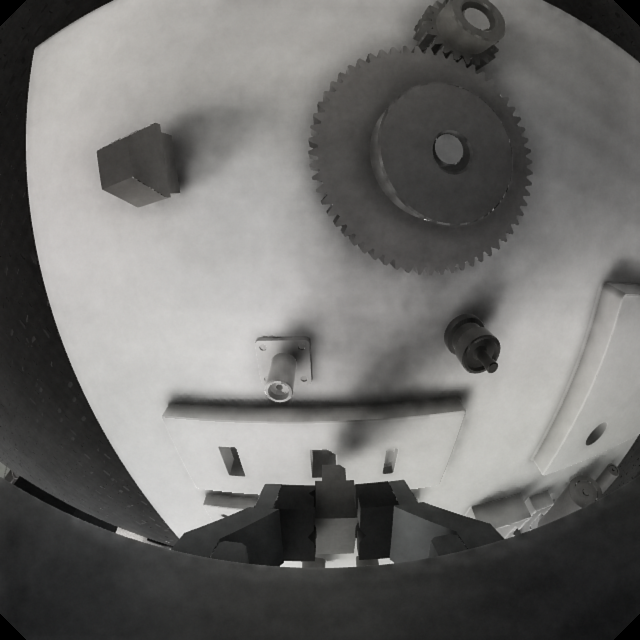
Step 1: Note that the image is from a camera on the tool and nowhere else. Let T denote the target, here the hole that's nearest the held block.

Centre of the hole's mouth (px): [323, 464]
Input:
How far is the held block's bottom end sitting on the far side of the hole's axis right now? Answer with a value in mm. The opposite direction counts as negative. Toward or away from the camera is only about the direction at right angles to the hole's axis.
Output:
-4
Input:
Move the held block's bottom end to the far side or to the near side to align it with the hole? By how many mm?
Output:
4 mm to the far side
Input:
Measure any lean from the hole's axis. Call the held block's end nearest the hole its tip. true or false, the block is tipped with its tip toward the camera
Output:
false
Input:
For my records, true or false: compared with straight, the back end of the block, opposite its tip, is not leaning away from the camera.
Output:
True
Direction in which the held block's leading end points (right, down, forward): [0.01, -0.26, 0.97]
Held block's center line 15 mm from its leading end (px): [334, 511]
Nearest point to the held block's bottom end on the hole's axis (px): [323, 486]
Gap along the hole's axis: 11 mm
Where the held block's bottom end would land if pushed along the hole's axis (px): [332, 458]
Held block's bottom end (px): [333, 480]
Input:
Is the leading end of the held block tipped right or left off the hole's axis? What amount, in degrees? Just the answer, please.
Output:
0°
